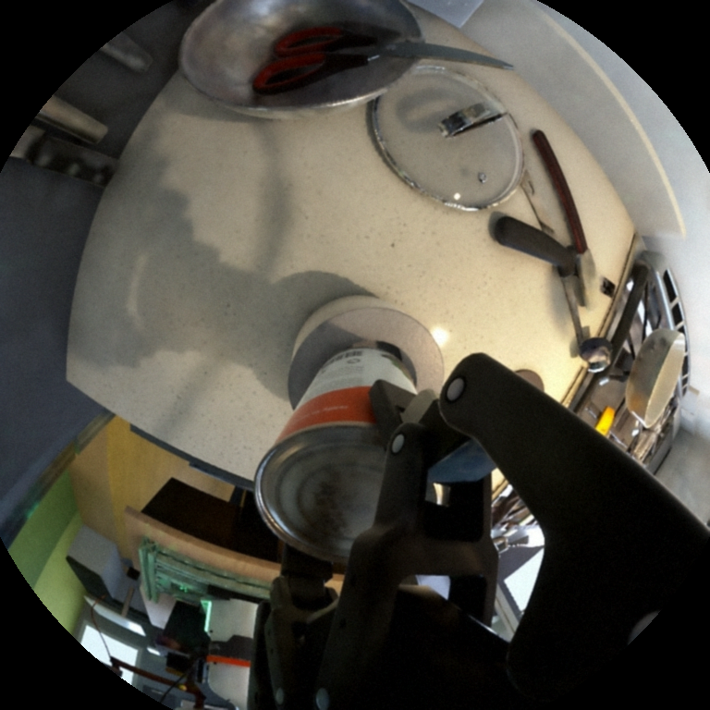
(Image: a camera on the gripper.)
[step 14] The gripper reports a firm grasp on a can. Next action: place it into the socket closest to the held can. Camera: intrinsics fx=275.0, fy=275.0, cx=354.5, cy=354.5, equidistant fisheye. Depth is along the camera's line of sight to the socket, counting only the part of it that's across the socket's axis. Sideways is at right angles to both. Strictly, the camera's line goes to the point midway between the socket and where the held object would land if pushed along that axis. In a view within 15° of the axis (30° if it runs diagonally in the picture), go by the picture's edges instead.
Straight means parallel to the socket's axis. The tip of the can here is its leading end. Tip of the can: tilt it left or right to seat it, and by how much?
Left by 9°
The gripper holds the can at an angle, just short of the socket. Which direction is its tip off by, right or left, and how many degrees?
Right, 9 degrees
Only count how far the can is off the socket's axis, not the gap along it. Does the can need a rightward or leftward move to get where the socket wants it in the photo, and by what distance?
Rightward, 7.1 mm
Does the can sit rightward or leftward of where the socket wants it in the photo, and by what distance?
Leftward, 7.1 mm
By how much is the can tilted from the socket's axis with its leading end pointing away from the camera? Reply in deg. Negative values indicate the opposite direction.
10
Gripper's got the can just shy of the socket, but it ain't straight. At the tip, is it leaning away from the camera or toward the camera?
Away
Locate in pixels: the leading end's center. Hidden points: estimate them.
(363, 397)
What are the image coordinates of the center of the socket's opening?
(370, 388)
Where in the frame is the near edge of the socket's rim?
(352, 344)
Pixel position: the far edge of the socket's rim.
(384, 425)
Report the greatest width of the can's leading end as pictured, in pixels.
103
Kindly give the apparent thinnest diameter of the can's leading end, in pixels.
95
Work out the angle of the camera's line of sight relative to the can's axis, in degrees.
23
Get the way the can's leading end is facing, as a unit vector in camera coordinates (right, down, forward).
[0.06, -0.24, 0.97]
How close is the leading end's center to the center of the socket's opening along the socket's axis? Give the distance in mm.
12.5 mm
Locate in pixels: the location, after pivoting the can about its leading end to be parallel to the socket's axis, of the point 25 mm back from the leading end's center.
(370, 415)
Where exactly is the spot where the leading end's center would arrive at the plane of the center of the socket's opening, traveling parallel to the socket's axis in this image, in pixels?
(360, 389)
